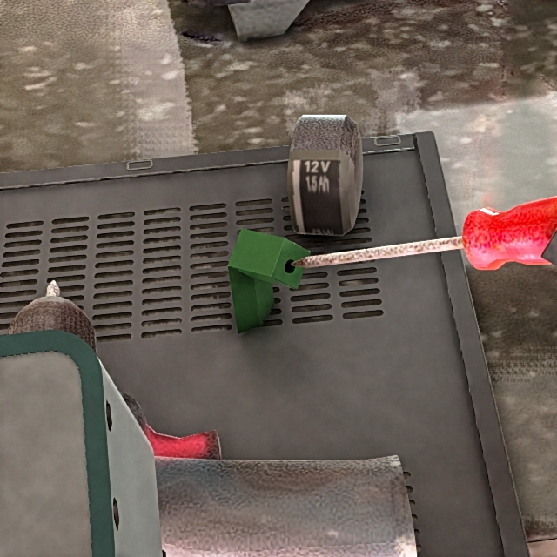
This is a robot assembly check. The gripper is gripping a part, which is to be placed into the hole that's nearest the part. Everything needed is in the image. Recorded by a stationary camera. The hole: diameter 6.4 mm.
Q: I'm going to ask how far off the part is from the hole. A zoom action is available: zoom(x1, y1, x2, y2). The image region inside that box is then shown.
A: zoom(260, 220, 360, 320)
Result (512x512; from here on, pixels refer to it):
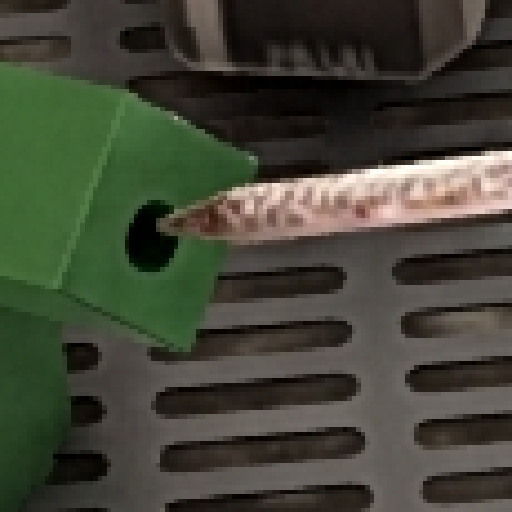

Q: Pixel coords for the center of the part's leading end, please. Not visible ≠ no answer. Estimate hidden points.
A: (161, 225)

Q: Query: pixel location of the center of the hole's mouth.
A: (152, 237)

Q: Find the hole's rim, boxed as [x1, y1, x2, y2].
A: [126, 200, 179, 274]

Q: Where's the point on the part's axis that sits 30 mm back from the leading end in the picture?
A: (447, 188)

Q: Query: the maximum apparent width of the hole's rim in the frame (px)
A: 76 px

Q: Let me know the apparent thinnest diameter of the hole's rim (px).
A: 52 px

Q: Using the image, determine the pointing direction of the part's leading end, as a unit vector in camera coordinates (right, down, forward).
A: [-0.77, 0.09, 0.63]

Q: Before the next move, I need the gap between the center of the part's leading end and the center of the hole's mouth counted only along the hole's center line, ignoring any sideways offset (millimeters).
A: 2 mm

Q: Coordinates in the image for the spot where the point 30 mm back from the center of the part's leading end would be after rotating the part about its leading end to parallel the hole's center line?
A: (421, 289)

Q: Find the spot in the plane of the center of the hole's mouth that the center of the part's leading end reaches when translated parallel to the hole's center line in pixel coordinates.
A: (144, 221)

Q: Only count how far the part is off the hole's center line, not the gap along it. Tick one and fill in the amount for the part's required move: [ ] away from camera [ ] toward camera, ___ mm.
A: Away from camera, 1 mm

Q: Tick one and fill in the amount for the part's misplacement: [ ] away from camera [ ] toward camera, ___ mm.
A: Toward camera, 1 mm

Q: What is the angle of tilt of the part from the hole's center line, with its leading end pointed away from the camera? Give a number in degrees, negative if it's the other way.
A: -3

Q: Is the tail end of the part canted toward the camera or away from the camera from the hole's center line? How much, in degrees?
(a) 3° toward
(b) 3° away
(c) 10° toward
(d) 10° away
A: b

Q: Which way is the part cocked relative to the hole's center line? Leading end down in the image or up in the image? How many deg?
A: down, 16°
